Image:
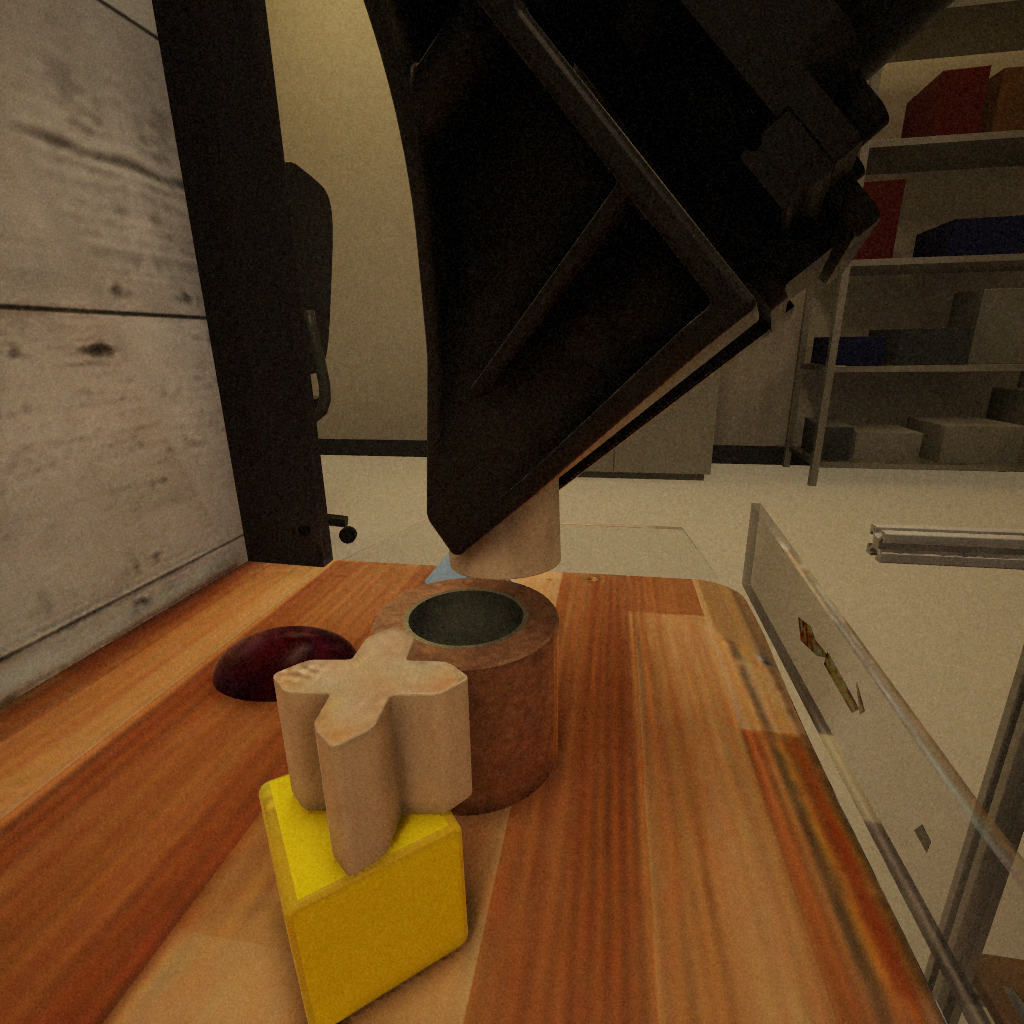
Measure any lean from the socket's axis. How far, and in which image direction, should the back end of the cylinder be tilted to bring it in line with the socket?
2° to the right
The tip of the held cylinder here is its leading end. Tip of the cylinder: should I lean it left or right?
Left.
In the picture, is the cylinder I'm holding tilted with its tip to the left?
No
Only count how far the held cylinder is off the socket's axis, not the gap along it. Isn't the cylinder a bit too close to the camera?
No
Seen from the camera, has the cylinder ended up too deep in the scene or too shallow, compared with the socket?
Too deep
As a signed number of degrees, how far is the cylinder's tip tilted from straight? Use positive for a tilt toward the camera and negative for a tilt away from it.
+5°
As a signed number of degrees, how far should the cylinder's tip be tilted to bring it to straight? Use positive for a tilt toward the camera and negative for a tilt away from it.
-5°
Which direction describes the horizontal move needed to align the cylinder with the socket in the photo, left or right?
Left
